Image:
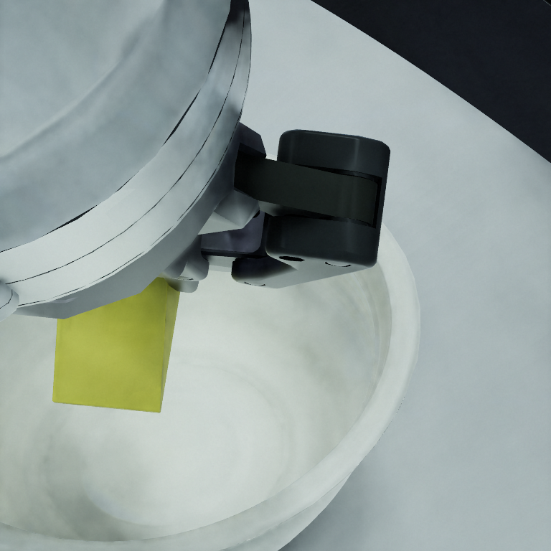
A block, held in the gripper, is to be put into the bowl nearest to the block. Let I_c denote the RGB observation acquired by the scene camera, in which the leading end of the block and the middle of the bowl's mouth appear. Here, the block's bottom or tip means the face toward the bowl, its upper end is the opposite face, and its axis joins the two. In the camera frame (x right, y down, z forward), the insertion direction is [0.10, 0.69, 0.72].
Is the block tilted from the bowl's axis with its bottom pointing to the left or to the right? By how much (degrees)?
right, 10°
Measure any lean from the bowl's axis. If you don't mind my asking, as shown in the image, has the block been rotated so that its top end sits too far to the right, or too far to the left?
Its top end sits 10° too far to the left.
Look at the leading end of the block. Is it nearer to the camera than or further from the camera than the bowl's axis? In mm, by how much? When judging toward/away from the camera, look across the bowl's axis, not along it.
nearer, 0.3 mm
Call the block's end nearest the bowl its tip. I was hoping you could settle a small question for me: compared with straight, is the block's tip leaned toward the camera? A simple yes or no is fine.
No
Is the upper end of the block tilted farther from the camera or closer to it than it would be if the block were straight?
closer
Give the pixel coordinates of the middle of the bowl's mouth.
(138, 329)
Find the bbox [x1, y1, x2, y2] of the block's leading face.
[53, 191, 195, 413]
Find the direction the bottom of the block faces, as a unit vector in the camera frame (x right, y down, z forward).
[0.17, 0.32, 0.93]
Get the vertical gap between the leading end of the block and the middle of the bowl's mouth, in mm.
12.9 mm
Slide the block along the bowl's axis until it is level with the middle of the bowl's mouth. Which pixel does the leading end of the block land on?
(133, 331)
